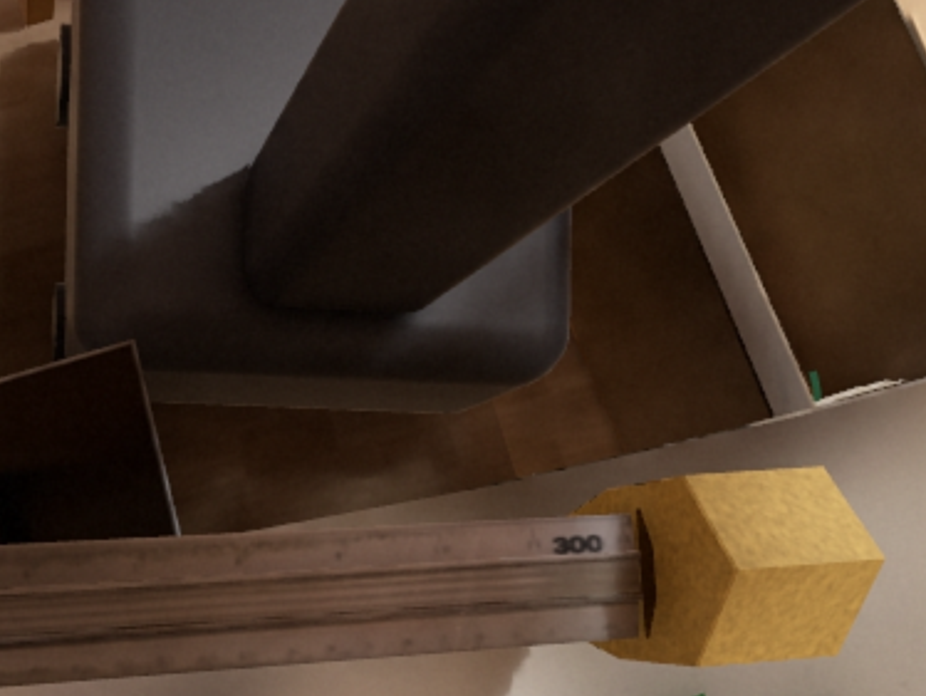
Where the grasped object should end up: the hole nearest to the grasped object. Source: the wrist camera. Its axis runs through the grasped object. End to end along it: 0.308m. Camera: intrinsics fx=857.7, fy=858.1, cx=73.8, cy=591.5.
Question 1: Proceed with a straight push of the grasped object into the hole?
Not yet. Tilt the grasped object's rear end 5° away from the viewer, pivoting on its leading end. Then guide it straight in.
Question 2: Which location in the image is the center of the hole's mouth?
(647, 573)
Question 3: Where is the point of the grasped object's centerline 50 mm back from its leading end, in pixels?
(458, 587)
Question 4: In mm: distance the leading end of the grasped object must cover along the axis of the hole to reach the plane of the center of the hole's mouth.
3 mm
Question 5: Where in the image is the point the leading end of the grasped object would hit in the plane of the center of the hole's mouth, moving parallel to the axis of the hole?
(649, 574)
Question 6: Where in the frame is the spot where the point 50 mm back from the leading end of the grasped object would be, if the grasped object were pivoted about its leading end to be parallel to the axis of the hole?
(448, 589)
